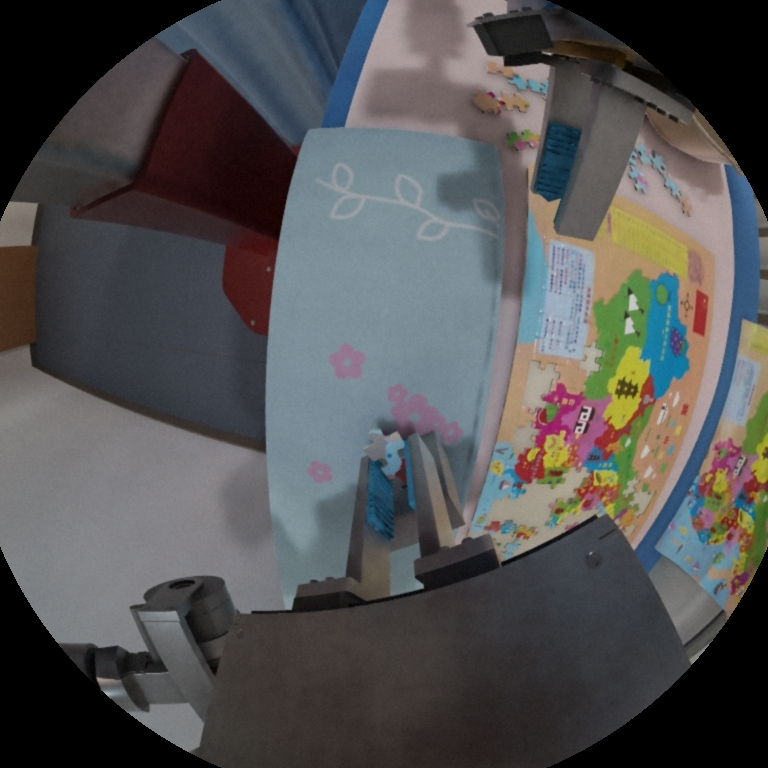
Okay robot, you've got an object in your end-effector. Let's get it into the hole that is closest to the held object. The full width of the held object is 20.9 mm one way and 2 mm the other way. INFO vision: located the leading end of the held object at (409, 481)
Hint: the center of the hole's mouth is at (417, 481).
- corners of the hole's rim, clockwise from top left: (400, 486), (433, 472), (434, 475), (400, 490)
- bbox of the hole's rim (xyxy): [400, 472, 434, 490]
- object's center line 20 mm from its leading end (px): (393, 458)

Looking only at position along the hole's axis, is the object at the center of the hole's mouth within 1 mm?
no
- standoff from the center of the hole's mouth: 4.6 mm
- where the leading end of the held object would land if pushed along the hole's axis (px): (413, 486)
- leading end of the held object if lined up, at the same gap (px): (413, 476)

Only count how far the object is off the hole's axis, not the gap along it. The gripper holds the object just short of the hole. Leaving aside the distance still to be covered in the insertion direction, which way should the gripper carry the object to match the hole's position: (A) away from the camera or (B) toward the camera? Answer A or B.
A

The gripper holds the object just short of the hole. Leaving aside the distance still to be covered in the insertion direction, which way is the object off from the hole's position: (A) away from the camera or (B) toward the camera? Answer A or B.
B

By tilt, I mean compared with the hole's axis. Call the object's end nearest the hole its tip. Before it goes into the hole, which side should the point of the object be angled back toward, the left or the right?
It should be angled back toward the left.

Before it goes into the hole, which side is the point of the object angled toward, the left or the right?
It's angled toward the right.

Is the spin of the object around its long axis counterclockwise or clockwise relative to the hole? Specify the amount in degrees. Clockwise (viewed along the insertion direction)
0°

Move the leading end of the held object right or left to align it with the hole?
right

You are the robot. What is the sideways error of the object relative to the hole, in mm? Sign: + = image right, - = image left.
-3.7 mm

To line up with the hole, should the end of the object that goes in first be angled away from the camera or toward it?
toward
